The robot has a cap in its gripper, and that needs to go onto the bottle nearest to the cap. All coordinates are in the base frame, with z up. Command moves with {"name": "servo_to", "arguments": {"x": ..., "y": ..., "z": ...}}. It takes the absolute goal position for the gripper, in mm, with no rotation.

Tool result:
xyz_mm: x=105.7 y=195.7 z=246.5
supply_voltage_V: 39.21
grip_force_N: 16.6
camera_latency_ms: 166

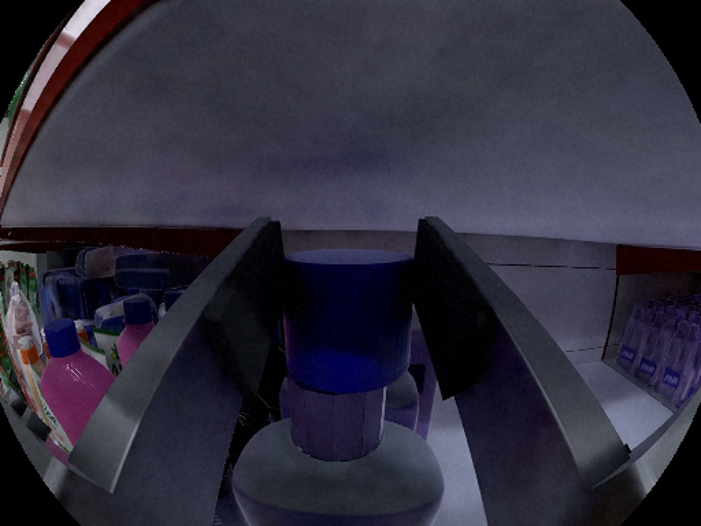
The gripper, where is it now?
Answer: x=105.7 y=195.7 z=246.5

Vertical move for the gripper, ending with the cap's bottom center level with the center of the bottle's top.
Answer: {"name": "servo_to", "arguments": {"x": 105.7, "y": 195.7, "z": 243.3}}
